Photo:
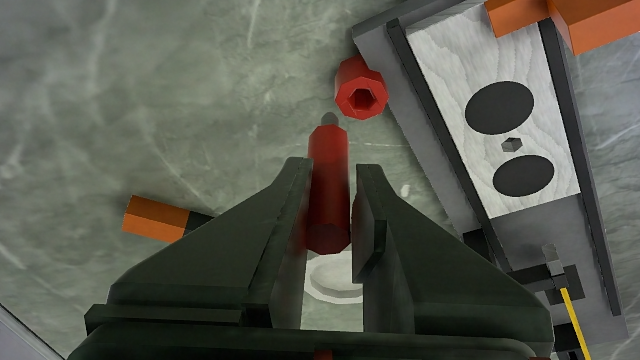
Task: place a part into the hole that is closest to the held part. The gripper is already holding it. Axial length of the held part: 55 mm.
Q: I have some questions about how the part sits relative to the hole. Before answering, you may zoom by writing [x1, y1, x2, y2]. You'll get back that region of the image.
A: [240, 30, 410, 200]
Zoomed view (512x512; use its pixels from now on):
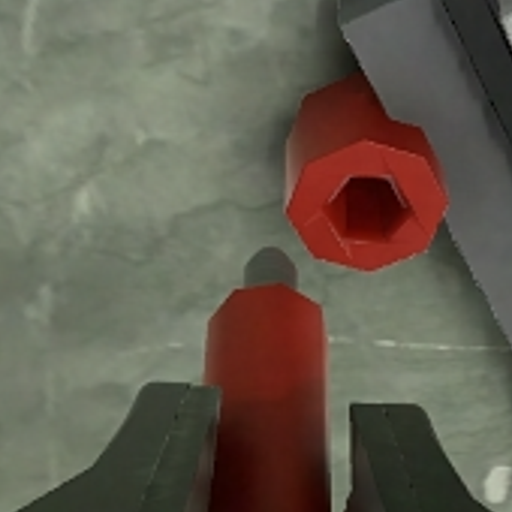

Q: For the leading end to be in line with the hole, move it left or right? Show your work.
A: Leading end at (270, 259), hole at (366, 209)
Gap along the axis ≈ 13.0 mm
Pushed straight in, it lands at (272, 190)
Its miss has a component of 93.9 px left
Scale that way ≈ 8.51 px/mm
Offset = 93.9 / 8.51 = 11.0 mm
=> right

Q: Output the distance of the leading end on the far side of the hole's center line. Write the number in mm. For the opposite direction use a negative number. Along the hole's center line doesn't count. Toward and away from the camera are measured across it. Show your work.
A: Leading end at (270, 259), hole at (366, 209)
Gap along the axis ≈ 13.0 mm
Pushed straight in, it lands at (272, 190)
Its miss has a component of 21.0 px toward the camera
Scale that way ≈ 6.98 px/mm
Offset = 21.0 / 6.98 = 3.0 mm
=> -3.0

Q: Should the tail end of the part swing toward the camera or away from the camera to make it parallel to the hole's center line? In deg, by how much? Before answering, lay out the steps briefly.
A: If it were straight, the part would be seen about 38° from end-on
It's seen about 35° from end-on
Its tail end leans 38 - 35 = 3° toward the camera, so its leading end points away from the camera
=> away, 3°
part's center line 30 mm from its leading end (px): (265, 437)
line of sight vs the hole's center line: 36°
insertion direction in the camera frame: [0.03, -0.71, 0.71]
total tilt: 3°
